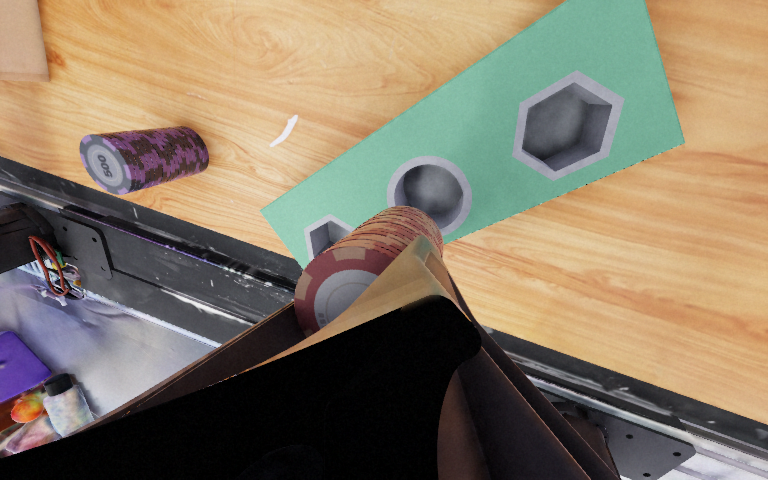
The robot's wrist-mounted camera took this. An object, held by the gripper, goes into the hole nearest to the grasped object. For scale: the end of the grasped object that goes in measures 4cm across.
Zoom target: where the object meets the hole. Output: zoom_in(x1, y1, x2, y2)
zoom_in(320, 110, 520, 310)
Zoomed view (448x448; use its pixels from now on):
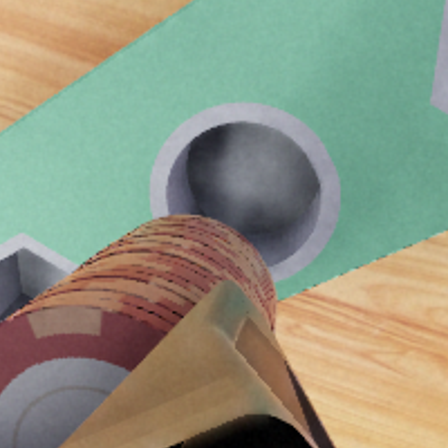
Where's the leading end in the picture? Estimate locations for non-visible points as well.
(185, 304)
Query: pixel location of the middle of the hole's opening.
(241, 200)
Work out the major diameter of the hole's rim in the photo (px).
155 px
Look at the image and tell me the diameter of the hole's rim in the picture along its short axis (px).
148 px
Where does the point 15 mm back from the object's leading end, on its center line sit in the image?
(171, 326)
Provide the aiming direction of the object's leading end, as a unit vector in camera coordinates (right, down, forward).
[0.24, -0.27, 0.93]
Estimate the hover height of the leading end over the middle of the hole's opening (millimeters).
40.8 mm
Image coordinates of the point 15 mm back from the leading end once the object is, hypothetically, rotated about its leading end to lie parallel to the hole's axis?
(170, 338)
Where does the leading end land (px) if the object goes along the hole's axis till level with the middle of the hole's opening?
(213, 237)
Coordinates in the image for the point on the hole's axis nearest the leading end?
(218, 260)
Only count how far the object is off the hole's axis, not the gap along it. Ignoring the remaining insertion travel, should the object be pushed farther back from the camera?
No.
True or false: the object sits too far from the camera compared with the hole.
True
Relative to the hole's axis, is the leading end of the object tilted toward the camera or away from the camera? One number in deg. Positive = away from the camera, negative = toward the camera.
10
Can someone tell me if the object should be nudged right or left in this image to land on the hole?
It should be nudged right.
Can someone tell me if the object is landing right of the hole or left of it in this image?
It's landing left of it.
